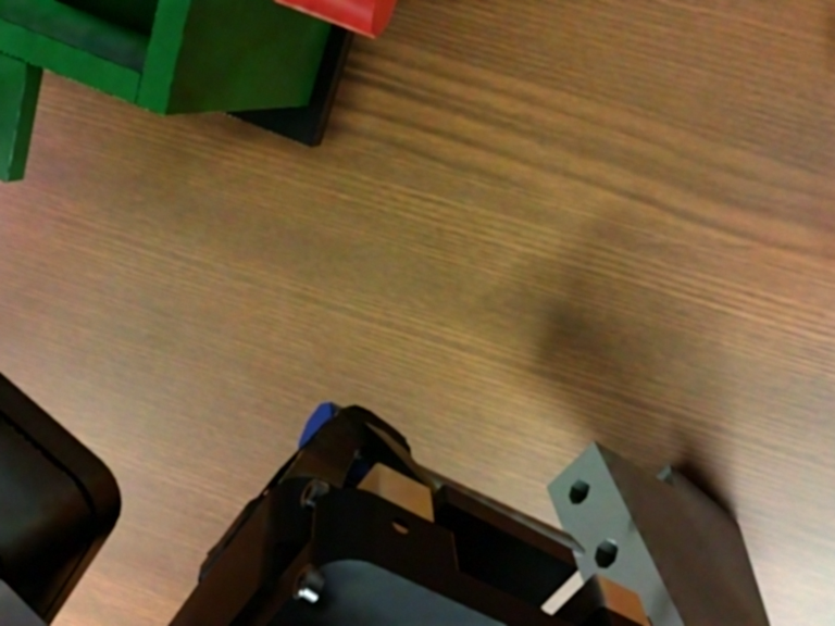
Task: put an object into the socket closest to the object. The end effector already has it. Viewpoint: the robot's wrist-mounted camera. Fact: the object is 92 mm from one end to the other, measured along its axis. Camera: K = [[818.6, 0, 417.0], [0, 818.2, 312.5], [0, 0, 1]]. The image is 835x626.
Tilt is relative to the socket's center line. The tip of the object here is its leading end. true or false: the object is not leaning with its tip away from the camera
true
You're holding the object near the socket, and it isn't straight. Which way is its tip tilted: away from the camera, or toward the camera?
toward
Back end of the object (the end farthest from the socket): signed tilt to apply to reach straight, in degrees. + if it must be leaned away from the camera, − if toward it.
-2.7°
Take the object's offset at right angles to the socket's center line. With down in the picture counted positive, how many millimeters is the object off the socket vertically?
2.9 mm
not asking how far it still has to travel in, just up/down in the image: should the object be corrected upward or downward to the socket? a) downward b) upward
b
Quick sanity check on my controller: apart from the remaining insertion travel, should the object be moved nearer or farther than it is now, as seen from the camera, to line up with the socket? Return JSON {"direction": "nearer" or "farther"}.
{"direction": "farther"}
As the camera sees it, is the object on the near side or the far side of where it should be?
the near side
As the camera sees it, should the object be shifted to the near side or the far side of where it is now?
the far side
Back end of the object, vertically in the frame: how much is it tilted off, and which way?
2.0°, down
